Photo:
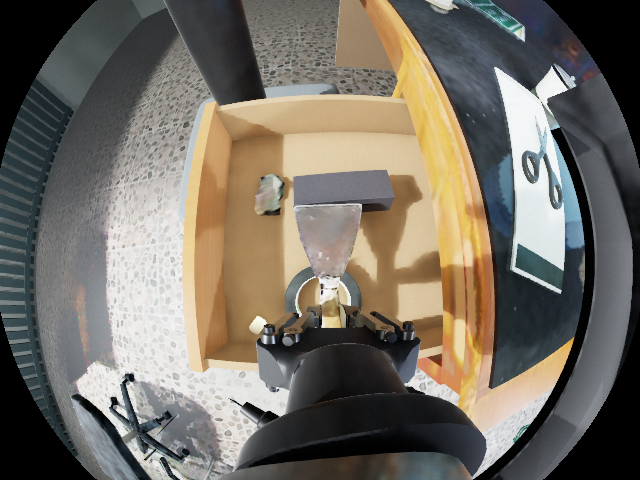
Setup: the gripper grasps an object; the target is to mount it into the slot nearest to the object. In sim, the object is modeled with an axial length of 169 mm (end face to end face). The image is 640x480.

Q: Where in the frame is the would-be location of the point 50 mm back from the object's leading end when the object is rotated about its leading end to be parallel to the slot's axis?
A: (332, 247)

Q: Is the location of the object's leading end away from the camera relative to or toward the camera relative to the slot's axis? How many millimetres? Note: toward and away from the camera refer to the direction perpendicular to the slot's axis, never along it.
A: Hard to tell from this view: probably between 28.0 mm toward and 18.0 mm toward. I'd look again from closer, or from another side.

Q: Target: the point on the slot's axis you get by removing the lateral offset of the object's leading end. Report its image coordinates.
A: (343, 213)

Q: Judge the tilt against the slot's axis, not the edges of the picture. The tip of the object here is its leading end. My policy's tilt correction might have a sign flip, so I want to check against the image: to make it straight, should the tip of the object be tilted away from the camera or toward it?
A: The tip should be tilted away from the camera.

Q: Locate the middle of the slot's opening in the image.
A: (342, 206)

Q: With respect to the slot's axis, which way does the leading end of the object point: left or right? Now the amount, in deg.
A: Right, 4 degrees

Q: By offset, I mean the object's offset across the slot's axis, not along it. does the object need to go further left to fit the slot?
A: no

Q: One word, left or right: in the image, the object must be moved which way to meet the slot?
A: right

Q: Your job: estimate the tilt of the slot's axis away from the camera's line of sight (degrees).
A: 58 degrees

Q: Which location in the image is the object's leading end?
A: (327, 204)

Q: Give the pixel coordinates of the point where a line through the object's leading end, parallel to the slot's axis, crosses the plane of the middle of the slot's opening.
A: (326, 195)

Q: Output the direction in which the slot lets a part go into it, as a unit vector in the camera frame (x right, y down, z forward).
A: [-0.07, -0.91, 0.40]

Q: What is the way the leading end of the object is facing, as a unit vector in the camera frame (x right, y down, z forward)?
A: [-0.03, -0.99, 0.15]
